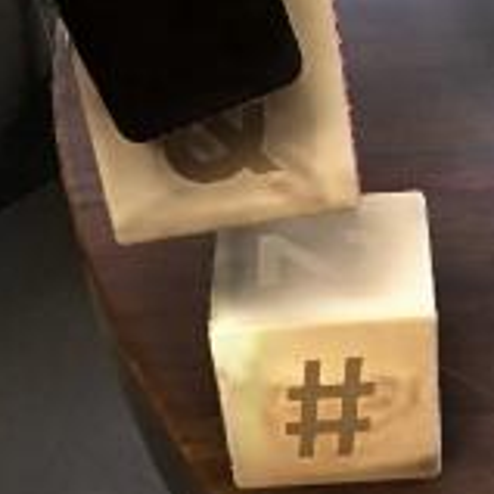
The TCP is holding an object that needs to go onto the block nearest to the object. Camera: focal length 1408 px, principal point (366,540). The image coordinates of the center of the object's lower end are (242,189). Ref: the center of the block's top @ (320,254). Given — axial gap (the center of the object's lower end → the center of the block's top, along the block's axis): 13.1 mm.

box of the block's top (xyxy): [205, 187, 436, 328]
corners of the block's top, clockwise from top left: (217,200), (424,187), (436,314), (205,328)
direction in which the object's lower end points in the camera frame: [0.14, 0.83, 0.54]
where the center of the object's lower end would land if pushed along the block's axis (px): (254,274)
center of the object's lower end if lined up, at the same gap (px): (312,168)
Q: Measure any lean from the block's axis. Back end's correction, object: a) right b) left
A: a
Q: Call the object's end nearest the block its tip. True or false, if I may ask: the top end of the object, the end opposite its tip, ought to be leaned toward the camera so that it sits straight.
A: True
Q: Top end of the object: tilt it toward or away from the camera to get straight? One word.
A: toward
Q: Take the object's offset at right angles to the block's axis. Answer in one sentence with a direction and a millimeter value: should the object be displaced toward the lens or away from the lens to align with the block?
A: It should be displaced 3 mm away from the lens.
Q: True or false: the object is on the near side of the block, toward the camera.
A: True
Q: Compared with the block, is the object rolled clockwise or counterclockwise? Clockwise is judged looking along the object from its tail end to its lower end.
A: counterclockwise
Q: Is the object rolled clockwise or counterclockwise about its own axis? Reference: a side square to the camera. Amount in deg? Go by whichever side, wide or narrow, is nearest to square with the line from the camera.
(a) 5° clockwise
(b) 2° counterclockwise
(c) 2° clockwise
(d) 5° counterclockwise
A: a
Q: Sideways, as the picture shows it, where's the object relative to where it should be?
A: Too far left
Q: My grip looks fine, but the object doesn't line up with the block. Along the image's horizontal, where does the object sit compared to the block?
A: To the left of it.
